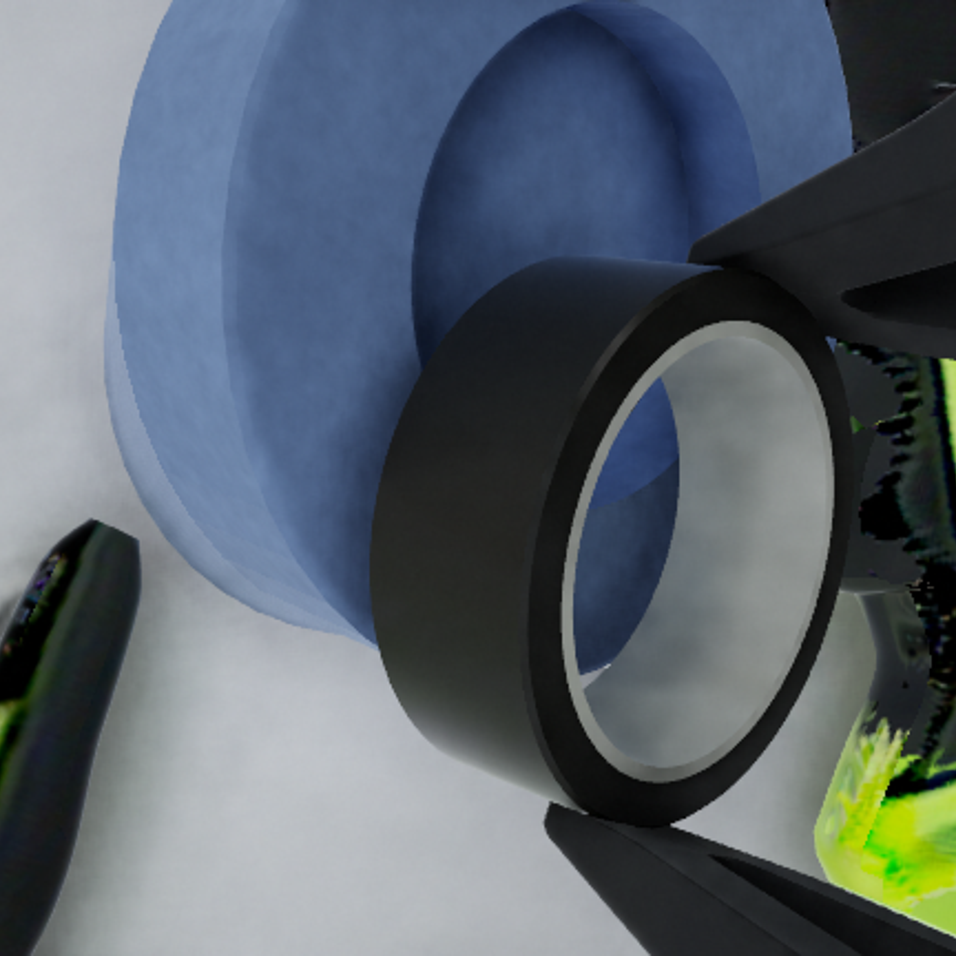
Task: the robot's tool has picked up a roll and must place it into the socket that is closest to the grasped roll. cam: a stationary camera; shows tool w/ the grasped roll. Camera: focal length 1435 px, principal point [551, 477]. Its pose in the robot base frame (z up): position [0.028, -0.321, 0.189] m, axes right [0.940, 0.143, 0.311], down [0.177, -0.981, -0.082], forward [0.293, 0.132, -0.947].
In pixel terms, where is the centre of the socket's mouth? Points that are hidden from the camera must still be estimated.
[607, 265]

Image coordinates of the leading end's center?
[561, 517]

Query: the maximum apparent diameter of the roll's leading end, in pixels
525

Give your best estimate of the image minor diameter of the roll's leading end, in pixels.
330

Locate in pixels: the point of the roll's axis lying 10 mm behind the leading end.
[642, 537]

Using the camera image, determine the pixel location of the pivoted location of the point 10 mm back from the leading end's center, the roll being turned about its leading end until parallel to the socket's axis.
[637, 540]

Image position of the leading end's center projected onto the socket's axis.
[655, 272]

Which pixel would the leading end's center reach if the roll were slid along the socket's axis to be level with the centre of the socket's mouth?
[515, 502]

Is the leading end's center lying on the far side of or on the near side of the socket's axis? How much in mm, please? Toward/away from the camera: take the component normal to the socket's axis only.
5.6 mm to the near side

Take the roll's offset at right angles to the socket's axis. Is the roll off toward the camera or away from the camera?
toward the camera

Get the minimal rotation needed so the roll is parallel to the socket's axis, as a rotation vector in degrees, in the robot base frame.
[2, -4, -2]

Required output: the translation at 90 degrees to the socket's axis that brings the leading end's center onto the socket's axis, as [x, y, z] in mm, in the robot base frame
[5.2, 25.4, 2.6]

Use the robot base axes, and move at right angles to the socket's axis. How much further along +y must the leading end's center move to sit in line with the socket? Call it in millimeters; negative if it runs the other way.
25.4

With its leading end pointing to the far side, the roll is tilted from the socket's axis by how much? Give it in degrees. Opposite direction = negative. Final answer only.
-4

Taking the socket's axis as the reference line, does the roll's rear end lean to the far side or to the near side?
far side

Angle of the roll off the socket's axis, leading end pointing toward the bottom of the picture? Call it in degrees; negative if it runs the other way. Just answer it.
2
